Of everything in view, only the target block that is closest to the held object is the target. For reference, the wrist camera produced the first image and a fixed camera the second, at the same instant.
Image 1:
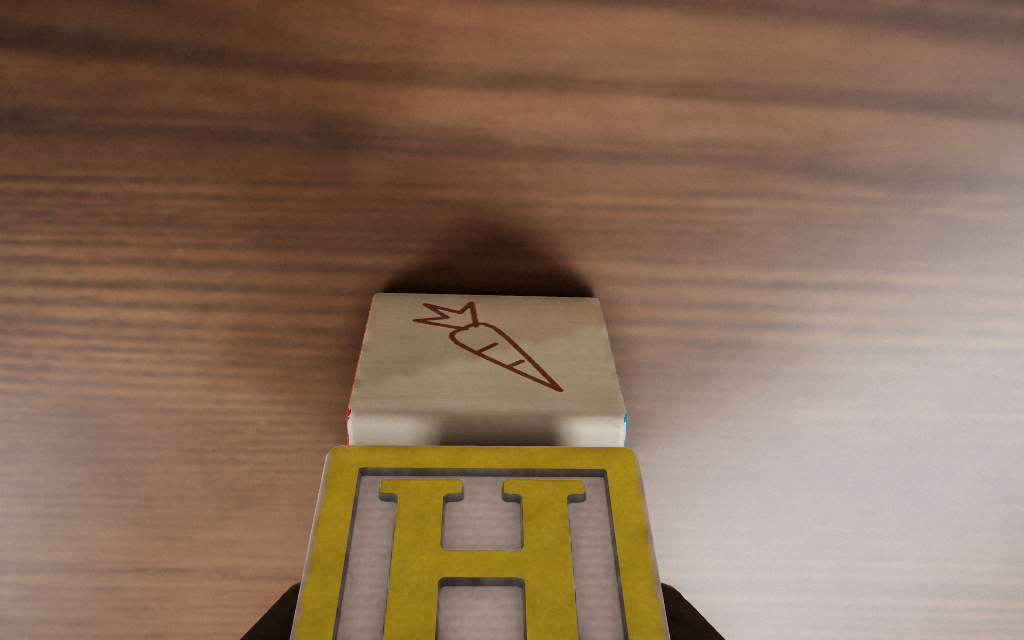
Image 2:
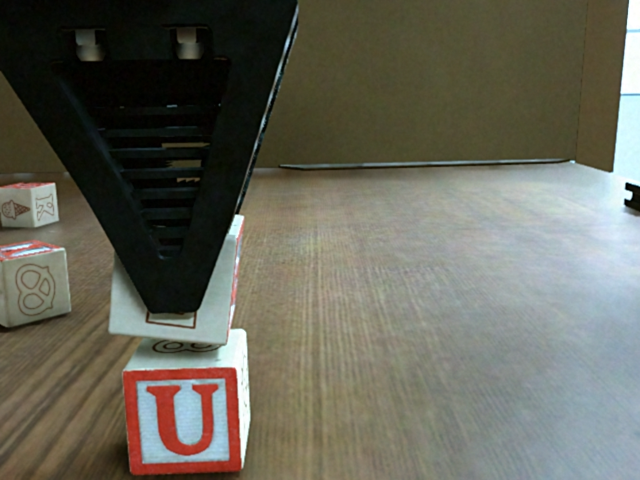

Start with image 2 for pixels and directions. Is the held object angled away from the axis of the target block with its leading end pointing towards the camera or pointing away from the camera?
Away

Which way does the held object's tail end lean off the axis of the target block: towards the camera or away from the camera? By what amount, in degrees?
Towards, 2°

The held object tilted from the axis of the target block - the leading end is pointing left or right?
Left

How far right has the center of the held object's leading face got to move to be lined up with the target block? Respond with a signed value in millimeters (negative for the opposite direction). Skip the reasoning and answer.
2.9

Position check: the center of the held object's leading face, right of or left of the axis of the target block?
Left

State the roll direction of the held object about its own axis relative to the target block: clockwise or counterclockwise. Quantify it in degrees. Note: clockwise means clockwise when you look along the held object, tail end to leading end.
Counterclockwise, 1°

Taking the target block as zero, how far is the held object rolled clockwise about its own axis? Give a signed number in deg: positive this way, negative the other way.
-1
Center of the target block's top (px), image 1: [484, 527]
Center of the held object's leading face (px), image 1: [482, 549]
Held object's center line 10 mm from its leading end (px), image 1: [481, 630]
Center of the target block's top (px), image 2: [187, 347]
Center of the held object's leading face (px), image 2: [175, 323]
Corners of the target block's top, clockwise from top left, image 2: [144, 331], [245, 328], [237, 366], [120, 369]
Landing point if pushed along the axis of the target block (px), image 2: [177, 348]
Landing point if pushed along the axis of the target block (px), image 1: [482, 506]
